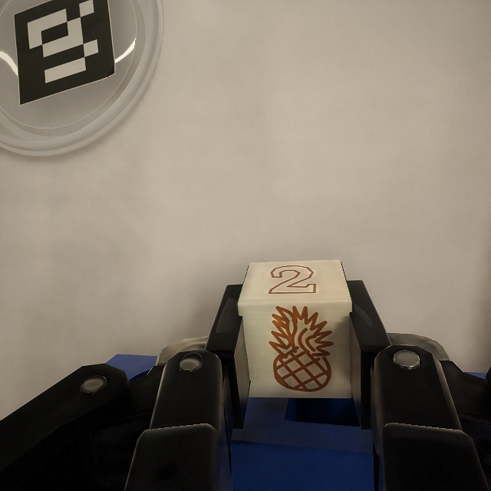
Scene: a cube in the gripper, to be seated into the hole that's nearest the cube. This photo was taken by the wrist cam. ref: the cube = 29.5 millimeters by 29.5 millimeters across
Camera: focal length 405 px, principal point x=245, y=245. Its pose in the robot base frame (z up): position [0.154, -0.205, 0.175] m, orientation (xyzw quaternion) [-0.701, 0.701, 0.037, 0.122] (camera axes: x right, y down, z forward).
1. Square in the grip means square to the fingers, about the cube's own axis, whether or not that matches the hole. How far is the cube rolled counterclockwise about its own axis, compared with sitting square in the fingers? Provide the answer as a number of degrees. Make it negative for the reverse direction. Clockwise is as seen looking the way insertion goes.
-1
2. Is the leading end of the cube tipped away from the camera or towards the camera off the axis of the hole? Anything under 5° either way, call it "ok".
away
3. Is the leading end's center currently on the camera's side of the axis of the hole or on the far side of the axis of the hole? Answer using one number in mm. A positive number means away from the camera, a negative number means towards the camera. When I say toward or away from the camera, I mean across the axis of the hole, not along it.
1.3
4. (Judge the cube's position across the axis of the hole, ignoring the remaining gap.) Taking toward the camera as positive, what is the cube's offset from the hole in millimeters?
-1.3 mm
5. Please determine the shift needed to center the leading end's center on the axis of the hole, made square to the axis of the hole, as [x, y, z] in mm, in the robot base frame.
[-0.2, -12.5, 0.7]
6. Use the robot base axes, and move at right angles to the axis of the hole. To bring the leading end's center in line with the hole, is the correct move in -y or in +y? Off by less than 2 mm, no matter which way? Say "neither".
-y
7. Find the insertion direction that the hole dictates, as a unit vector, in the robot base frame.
[-0.96, 0.00, -0.27]
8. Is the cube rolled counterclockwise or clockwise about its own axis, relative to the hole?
counterclockwise
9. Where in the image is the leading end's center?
x=298, y=366
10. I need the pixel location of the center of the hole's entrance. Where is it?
x=340, y=396
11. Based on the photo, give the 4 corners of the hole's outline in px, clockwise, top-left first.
x=295, y=370, x=386, y=376, x=400, y=430, x=283, y=420
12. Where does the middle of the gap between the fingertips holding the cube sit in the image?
x=294, y=310
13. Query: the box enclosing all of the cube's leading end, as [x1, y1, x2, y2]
[245, 340, 353, 399]
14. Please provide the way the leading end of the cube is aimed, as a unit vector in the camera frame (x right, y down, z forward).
[0.08, 0.95, 0.31]
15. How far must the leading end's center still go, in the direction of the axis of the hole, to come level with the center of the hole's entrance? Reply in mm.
8.5 mm
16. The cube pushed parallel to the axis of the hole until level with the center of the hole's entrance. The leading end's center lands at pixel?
x=298, y=392
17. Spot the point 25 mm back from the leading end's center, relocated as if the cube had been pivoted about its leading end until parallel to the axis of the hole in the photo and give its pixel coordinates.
x=295, y=287
